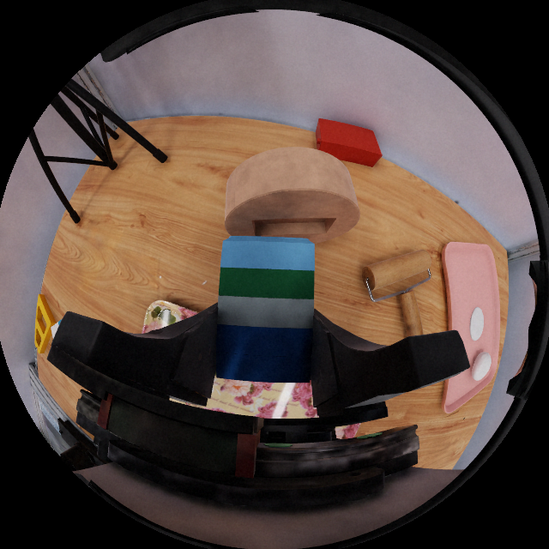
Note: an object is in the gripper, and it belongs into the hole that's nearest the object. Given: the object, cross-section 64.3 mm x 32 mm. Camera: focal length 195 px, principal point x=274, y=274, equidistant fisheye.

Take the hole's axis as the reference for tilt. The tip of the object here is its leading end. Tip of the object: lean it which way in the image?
Left
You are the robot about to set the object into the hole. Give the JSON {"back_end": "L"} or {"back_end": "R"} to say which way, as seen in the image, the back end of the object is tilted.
{"back_end": "L"}
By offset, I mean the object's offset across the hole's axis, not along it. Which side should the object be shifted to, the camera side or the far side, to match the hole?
The far side, 8 mm.
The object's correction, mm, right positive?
20 mm
